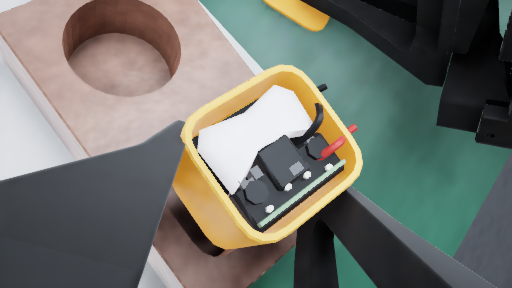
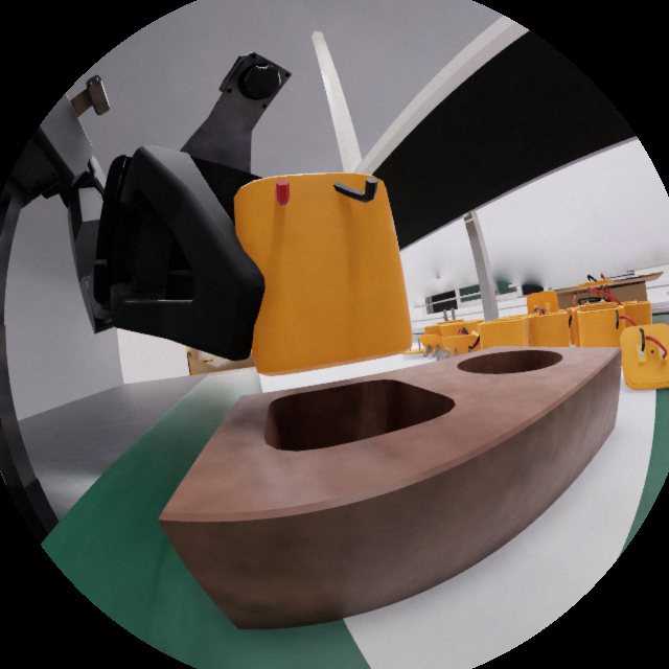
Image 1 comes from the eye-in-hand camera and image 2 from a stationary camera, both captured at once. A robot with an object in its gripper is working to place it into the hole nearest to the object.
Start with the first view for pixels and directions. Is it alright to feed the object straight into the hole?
No. Tilt the object's back end 2° up in the image, pivoting on its leading end. Move the object 3.0 mm up in the image. Then slide it straight in.
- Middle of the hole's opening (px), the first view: [225, 180]
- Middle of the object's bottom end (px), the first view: [235, 182]
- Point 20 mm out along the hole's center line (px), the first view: [246, 160]
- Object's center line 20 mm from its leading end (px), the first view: [257, 163]
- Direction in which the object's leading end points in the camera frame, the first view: [-0.31, 0.30, 0.91]
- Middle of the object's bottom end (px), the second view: [329, 361]
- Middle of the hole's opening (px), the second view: [348, 403]
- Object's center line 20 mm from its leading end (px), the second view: [315, 271]
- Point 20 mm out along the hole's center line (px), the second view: [335, 311]
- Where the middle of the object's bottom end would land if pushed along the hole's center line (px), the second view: [335, 404]
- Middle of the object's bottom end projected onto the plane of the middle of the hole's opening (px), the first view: [226, 190]
